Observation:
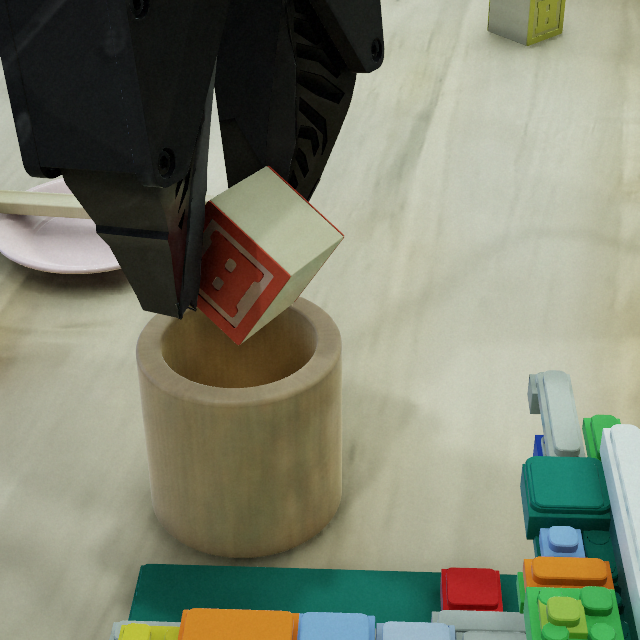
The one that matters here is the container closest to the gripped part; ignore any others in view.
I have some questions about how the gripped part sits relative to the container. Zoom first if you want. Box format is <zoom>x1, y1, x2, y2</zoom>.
<zoom>110, 120, 380, 390</zoom>
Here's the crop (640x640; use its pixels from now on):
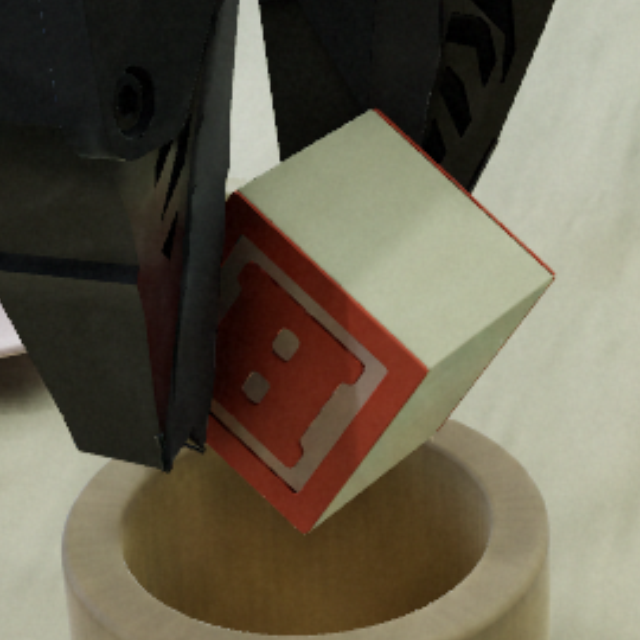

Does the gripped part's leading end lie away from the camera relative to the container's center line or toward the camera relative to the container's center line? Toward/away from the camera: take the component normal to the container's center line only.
away

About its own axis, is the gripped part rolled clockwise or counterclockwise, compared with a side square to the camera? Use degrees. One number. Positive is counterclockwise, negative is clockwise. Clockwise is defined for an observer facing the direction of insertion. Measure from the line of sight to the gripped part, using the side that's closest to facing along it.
-12.4

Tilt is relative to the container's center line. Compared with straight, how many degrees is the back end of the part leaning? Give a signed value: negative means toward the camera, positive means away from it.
-13.6°

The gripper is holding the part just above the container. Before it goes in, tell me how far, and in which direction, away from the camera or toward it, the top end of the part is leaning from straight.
13.6 degrees, toward the camera

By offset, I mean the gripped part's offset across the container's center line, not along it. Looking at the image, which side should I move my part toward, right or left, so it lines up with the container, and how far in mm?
Right, 1.9 mm

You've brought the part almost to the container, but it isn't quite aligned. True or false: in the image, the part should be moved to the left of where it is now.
False

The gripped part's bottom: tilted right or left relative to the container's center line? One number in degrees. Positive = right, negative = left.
-29.1

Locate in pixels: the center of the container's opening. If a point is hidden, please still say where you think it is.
(305, 521)

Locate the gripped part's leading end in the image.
(283, 399)

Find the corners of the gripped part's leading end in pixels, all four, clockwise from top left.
(120, 362), (263, 271), (436, 433), (304, 536)

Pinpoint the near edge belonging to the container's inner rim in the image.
(312, 633)

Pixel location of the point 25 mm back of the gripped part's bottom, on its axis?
(384, 256)

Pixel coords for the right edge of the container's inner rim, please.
(491, 510)

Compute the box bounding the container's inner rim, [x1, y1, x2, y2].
[119, 420, 491, 633]

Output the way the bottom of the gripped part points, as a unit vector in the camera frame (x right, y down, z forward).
[-0.49, 0.62, 0.61]

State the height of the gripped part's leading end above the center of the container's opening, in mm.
16.7 mm

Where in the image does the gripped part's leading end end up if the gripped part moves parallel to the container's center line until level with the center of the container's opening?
(289, 516)

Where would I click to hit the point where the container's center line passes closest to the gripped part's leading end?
(299, 403)
